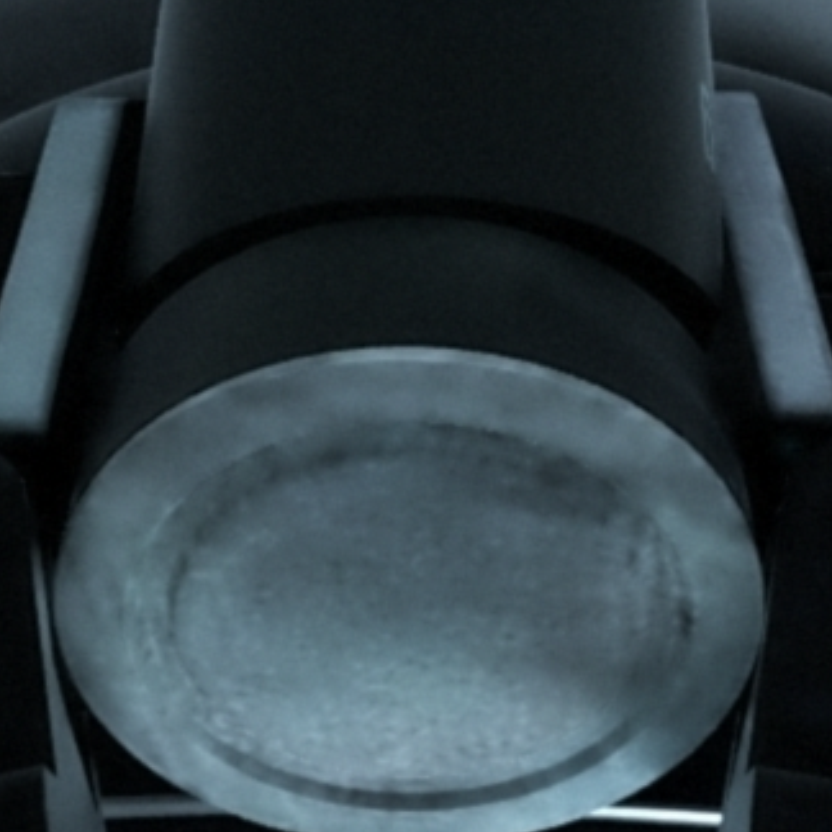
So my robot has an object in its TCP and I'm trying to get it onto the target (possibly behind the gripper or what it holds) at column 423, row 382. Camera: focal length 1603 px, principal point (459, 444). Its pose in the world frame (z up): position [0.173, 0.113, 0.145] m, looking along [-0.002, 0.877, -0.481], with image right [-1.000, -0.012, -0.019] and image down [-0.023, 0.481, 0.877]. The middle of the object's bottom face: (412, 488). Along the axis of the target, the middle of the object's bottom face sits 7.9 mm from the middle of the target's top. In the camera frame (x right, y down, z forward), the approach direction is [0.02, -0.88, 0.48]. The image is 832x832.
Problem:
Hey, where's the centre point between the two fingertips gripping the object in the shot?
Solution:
(416, 181)
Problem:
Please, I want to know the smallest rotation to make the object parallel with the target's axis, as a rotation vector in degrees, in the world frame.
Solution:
[-21, 1, 0]
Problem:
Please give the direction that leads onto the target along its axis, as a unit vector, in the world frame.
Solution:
[0.00, 0.00, -1.00]
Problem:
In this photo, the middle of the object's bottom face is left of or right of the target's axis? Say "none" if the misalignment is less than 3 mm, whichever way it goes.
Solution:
none
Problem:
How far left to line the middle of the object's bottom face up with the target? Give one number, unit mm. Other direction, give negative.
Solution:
-0.4
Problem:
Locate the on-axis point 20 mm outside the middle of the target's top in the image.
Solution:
(412, 668)
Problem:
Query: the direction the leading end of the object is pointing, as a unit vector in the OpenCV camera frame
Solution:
[0.00, -0.65, 0.76]
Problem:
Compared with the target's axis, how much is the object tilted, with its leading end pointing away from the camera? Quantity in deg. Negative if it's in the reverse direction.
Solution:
21
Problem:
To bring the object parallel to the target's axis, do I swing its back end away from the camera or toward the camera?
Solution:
Away
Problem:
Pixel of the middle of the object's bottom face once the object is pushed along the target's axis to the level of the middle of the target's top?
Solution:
(416, 381)
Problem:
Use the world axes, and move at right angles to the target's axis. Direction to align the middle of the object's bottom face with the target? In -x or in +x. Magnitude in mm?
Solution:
-x, 0.4 mm
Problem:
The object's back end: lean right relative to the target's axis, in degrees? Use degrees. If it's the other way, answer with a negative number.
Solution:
0
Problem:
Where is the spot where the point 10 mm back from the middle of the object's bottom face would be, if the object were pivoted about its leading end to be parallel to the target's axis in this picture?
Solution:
(407, 635)
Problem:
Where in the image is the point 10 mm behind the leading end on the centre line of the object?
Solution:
(408, 601)
